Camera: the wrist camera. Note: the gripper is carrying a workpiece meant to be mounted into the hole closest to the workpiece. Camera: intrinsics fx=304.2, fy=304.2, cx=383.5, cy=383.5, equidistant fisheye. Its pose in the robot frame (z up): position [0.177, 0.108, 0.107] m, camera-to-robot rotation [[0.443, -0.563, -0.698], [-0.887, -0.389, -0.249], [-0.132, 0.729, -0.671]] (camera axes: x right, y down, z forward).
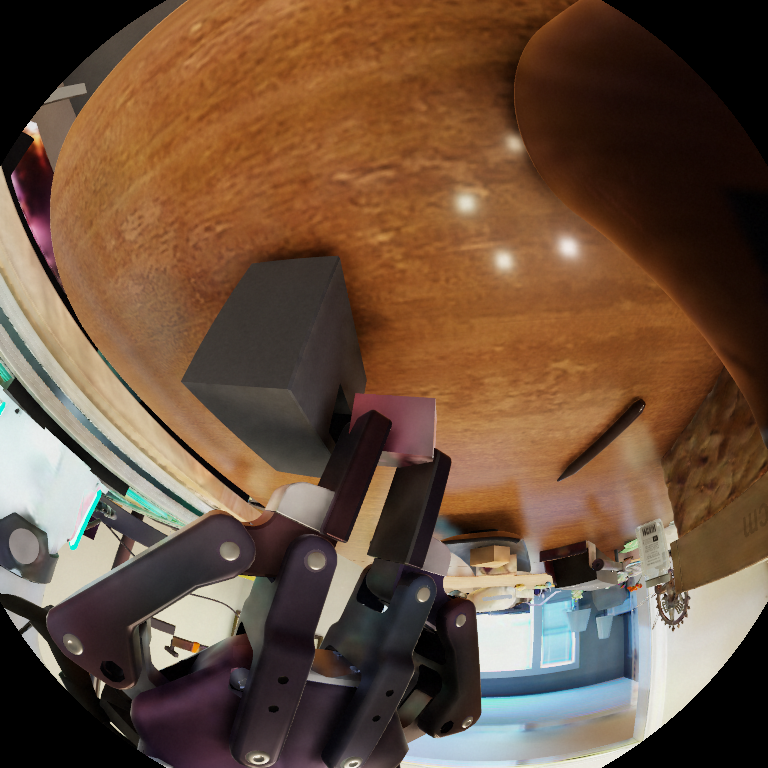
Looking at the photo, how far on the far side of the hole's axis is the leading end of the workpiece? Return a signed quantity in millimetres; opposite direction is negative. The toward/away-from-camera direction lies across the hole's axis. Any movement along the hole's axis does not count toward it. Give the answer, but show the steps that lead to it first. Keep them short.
Leading end at x=358, y=431, hole at x=341, y=422
Gap along the axis ≈ 8.3 mm
Pushed straight in, it lands at x=335, y=429
Its miss has a component of 5.9 px towards the camera
Scale that way ≈ 0.75 px/mm
Offset = 5.9 / 0.75 = 7.9 mm
Answer: -7.9
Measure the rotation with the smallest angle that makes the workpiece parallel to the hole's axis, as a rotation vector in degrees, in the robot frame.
[0, 0, -1]
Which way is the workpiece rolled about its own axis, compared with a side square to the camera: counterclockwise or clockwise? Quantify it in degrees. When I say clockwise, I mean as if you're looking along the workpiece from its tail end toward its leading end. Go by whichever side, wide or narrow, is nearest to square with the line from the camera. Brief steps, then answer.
Across its leading end, its midline runs from x=354, y=456 to x=361, y=407
Square to the camera, that would run from x=356, y=457 to x=360, y=405
So it's rolled about 19° clockwise
Answer: Clockwise, 19°
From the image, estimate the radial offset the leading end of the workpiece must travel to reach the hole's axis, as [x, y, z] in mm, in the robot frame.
[-4.3, -2.5, -6.8]
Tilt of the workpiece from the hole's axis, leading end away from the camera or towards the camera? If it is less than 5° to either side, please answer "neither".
neither
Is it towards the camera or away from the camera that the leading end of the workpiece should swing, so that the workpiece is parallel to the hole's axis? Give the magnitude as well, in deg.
Towards, 1°
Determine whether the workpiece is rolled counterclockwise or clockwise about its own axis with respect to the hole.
Counterclockwise
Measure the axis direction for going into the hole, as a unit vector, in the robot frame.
[-0.50, 0.86, 0.00]
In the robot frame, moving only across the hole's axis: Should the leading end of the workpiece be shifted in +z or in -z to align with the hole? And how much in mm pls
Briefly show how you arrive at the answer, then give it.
Move down in the image ≈ -2.8 mm, along [-0.48, -0.28, 0.83]
Move away from the camera ≈ 7.9 mm, along [-0.72, -0.42, -0.56]
z: -2.8 × 0.83 + 7.9 × -0.56 = -6.7 mm
Answer: -z, 6.7 mm
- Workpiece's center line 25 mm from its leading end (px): x=431, y=435
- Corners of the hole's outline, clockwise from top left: x=340, y=382, x=351, y=414, x=343, y=457, x=328, y=431
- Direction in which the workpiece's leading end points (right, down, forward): [-0.99, -0.04, 0.16]
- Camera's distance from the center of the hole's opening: 11.5 cm
